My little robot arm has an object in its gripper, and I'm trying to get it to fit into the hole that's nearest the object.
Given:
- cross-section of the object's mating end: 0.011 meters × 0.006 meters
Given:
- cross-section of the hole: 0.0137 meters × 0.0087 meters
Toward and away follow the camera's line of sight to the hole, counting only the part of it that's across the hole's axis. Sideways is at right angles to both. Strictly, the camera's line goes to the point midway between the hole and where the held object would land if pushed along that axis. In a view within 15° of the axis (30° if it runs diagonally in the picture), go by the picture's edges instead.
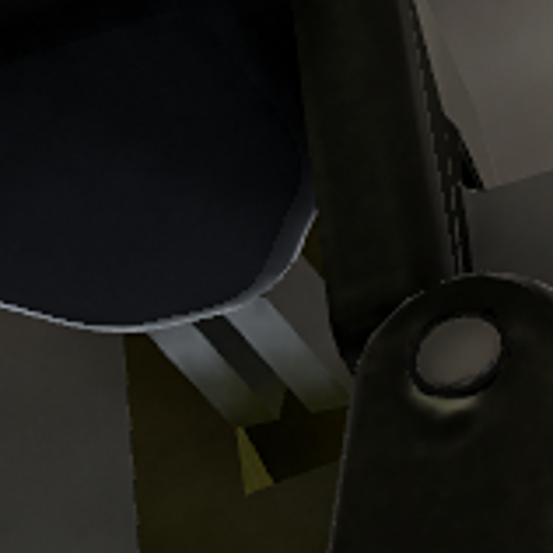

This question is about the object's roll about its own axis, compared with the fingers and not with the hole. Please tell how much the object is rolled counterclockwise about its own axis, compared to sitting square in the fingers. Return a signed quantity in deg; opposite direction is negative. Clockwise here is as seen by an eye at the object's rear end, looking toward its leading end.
-19
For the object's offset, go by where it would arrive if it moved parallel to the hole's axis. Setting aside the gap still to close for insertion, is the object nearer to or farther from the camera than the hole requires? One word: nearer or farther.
farther
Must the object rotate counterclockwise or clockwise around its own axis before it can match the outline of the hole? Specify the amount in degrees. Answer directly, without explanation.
22° counterclockwise
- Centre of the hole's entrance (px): x=323, y=421
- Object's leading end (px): x=302, y=383
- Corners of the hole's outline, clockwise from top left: x=234, y=412, x=398, y=350, x=417, y=430, x=245, y=494
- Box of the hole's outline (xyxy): [234, 350, 417, 494]
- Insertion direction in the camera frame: [0.34, 0.78, 0.52]
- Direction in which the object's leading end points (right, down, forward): [0.51, 0.70, 0.50]
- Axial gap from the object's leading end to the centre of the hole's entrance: 2.6 mm
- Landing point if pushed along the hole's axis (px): x=314, y=406
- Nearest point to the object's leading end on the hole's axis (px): x=311, y=398
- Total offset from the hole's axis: 1.9 mm
